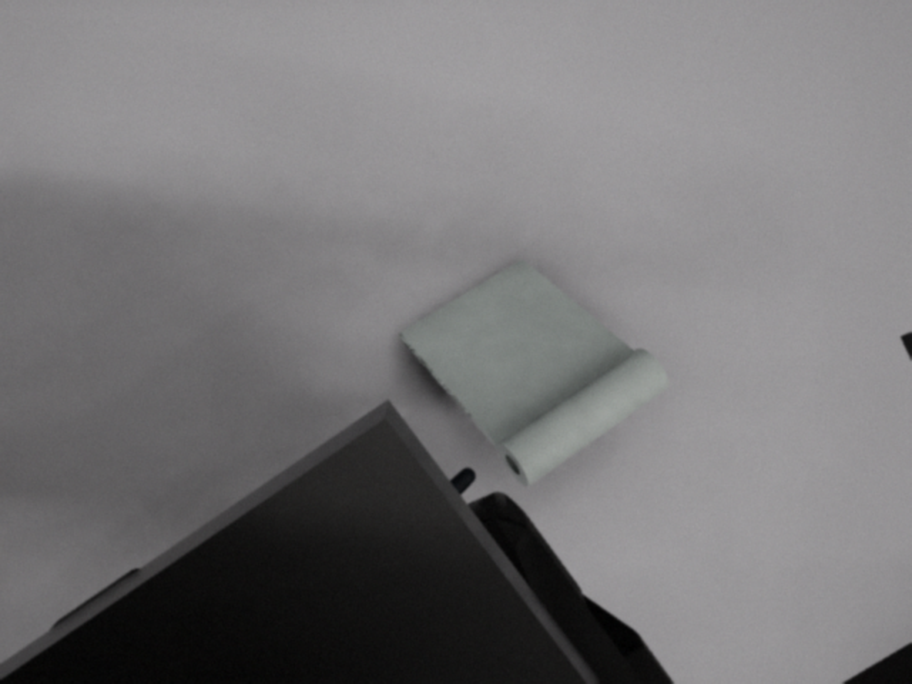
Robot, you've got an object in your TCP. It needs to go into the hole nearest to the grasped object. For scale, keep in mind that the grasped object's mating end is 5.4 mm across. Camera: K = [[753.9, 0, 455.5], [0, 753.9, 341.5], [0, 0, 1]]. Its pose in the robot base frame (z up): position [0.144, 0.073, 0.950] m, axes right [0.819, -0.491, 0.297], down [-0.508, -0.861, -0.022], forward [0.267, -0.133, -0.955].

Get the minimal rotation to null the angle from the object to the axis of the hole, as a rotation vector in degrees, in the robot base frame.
[0, -2, -9]
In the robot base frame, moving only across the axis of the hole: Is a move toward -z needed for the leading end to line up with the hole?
Yes
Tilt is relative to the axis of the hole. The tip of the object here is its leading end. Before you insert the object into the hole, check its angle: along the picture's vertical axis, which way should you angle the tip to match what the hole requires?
Down
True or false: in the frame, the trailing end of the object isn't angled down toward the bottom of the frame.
False
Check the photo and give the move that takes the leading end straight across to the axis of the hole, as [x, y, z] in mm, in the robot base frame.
[0.0, -5.5, -3.1]
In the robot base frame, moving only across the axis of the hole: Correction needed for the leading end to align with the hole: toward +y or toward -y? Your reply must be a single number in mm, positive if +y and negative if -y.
-5.5
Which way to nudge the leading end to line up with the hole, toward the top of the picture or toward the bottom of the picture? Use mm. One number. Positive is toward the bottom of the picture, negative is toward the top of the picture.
4.3
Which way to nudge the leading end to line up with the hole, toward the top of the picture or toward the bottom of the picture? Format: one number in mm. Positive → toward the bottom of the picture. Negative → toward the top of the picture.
4.3
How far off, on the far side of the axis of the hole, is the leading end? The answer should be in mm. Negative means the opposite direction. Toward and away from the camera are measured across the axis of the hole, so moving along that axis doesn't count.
-4.7
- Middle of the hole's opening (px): (512, 464)
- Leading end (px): (473, 470)
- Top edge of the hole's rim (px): (505, 454)
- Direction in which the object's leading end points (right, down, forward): [0.72, -0.64, 0.27]
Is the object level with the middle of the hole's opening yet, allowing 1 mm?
No
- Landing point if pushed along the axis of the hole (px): (506, 447)
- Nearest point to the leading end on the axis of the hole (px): (479, 487)
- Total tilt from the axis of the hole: 10°
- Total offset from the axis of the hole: 6.3 mm
